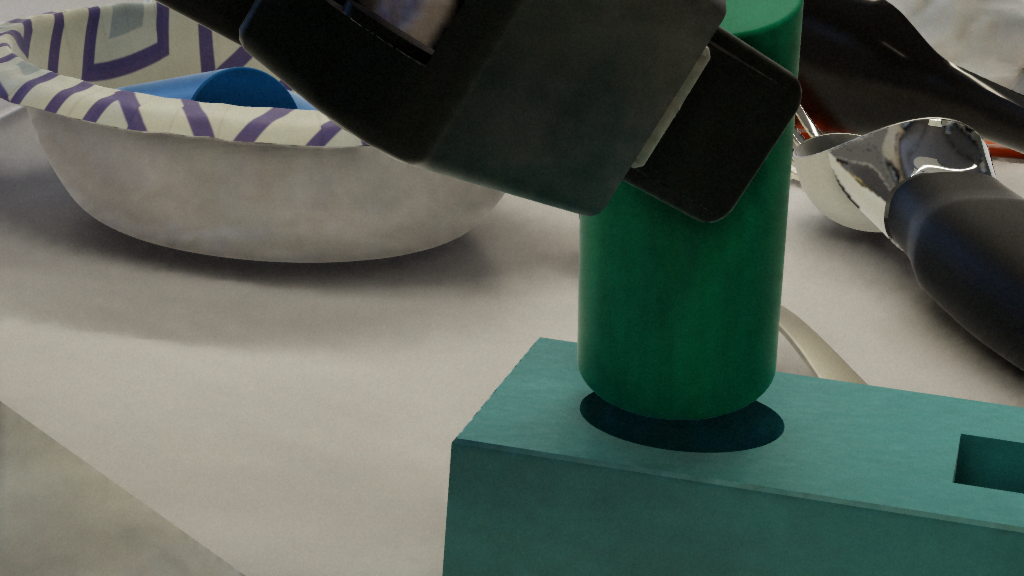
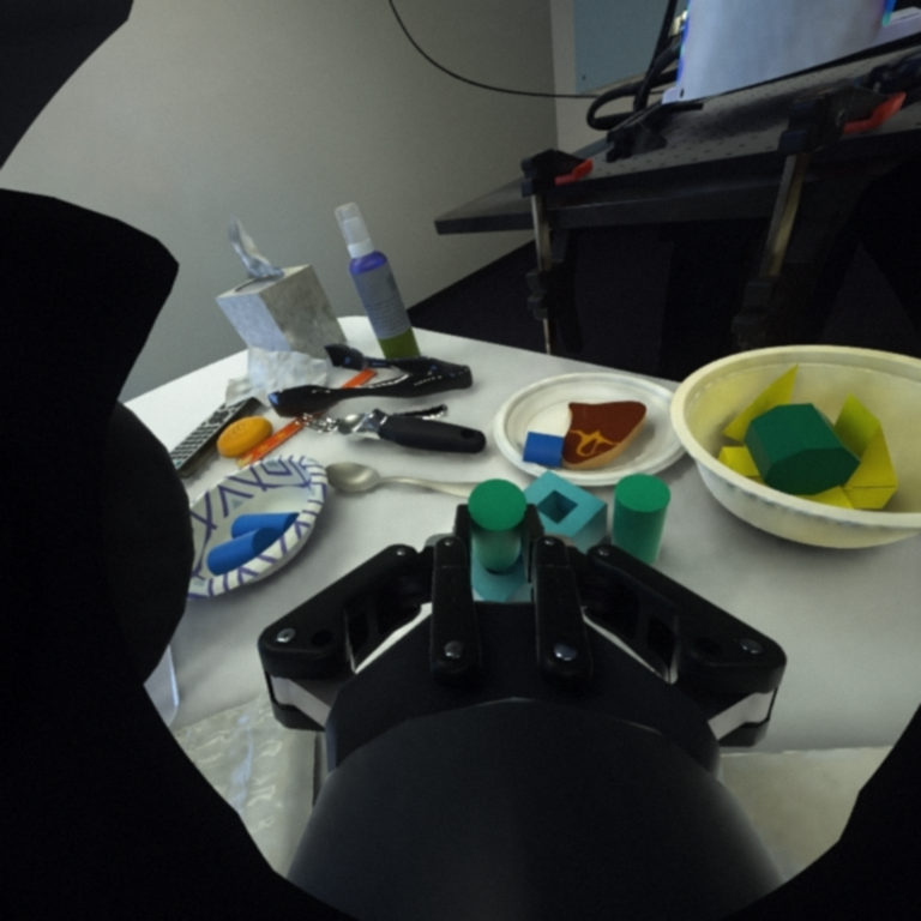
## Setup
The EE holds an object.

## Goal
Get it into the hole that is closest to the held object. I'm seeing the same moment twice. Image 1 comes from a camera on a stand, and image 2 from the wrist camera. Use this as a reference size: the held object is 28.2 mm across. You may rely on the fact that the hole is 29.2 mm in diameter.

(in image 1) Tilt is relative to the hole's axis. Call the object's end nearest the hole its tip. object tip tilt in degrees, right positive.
2

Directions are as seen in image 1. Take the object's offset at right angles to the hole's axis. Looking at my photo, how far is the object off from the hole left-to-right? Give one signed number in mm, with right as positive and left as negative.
-1.5 mm

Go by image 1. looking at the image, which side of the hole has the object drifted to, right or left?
left

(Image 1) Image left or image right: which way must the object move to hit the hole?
Image right

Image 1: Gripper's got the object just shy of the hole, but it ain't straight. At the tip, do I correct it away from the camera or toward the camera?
Toward

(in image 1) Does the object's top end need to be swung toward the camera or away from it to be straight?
The top end needs to be swung away from the camera.

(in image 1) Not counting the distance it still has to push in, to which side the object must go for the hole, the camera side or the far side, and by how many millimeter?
To the camera side, 2.5 mm.
